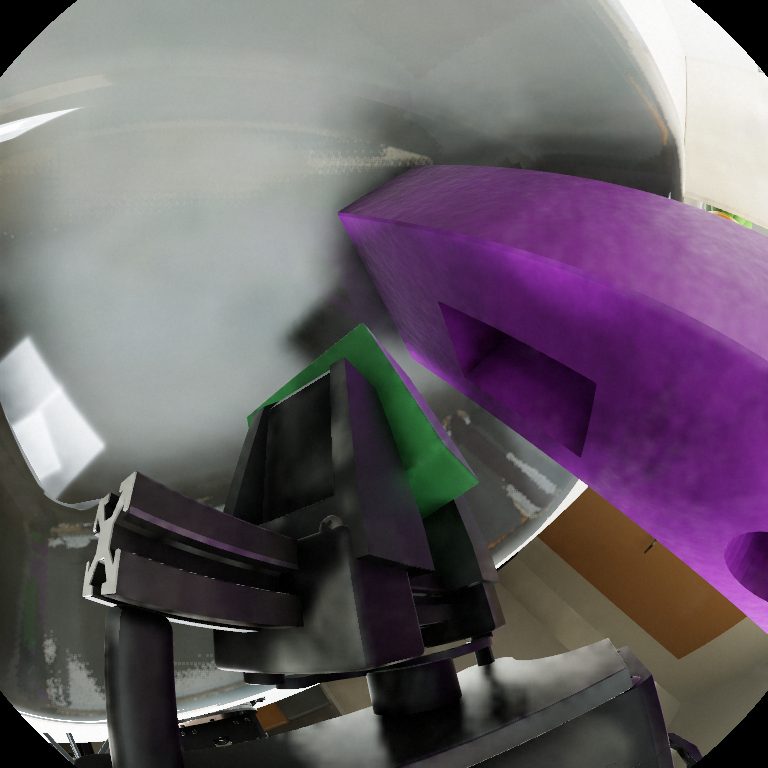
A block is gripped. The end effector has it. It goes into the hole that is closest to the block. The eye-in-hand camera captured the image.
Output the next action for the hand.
Tilt the block's tail end 7° down in the image and 14° towards the camera, pivoting on its leading end. Twist it 2° counterclockwise, as seen from its tail end. Shift the block 11.1 mm down in the image. Then push it straight in.
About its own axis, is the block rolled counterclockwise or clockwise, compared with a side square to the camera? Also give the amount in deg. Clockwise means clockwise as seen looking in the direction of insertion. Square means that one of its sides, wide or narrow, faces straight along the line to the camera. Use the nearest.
counterclockwise, 36°
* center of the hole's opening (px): (513, 379)
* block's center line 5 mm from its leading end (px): (403, 414)
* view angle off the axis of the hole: 65°
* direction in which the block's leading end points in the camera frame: [0.79, -0.60, -0.12]
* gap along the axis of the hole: 19.5 mm
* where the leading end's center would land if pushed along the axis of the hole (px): (480, 346)
